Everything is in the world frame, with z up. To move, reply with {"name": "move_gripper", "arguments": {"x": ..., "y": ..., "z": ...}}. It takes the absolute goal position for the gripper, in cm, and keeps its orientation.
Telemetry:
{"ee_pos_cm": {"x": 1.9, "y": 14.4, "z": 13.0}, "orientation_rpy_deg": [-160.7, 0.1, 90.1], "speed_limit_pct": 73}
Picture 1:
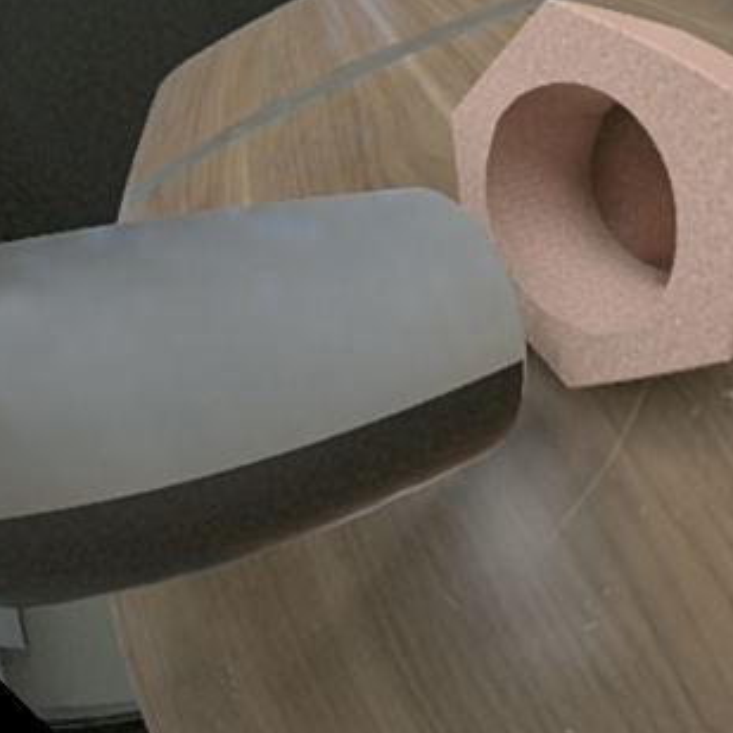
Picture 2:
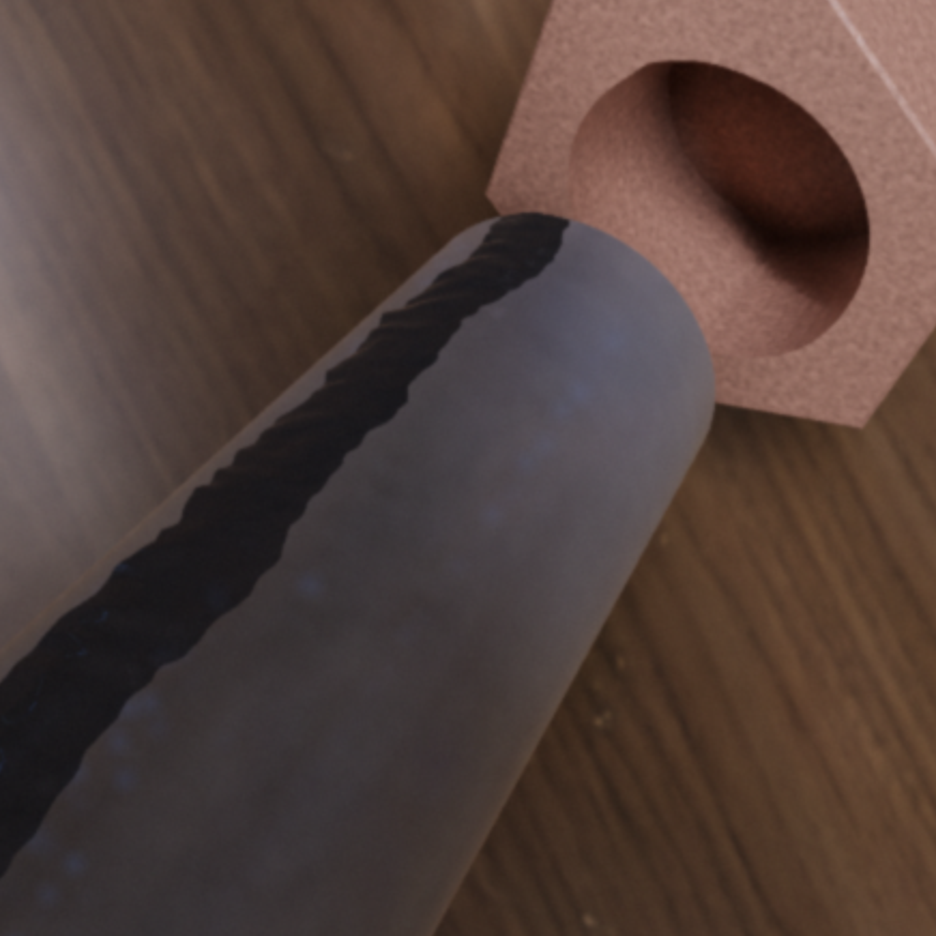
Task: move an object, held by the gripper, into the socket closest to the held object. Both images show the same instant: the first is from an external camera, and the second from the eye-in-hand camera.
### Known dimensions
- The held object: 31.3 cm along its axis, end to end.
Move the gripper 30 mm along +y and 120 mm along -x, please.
{"name": "move_gripper", "arguments": {"x": -10.1, "y": 17.4, "z": 13.0}}
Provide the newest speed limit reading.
73%
